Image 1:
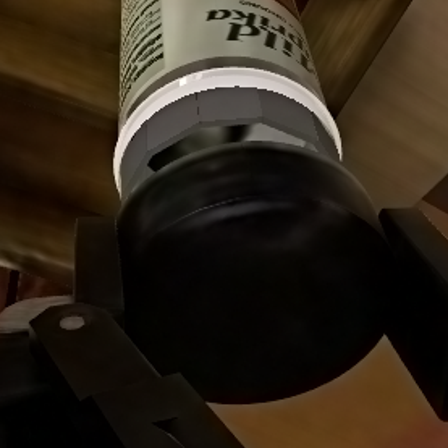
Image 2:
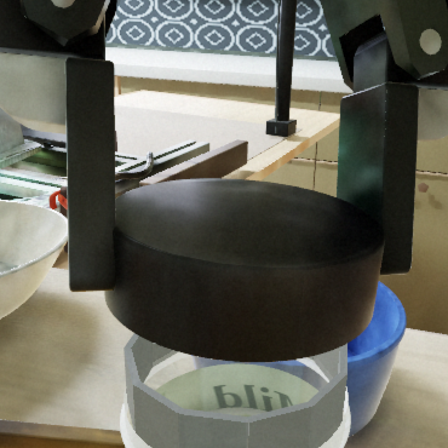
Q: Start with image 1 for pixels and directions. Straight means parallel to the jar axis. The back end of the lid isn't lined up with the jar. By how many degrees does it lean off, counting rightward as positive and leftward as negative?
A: +3°
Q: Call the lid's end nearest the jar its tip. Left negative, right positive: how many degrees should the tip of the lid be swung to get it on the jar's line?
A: 3°
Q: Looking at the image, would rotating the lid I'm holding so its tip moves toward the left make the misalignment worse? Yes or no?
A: Yes
